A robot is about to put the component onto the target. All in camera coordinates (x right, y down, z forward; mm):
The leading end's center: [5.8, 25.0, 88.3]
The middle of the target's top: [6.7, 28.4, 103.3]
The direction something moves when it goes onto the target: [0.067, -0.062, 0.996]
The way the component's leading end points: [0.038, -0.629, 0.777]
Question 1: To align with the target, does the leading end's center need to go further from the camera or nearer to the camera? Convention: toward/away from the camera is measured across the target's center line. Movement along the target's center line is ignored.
Further

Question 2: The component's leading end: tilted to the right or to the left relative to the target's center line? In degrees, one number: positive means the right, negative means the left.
-1

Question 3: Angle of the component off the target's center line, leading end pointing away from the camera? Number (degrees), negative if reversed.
-35
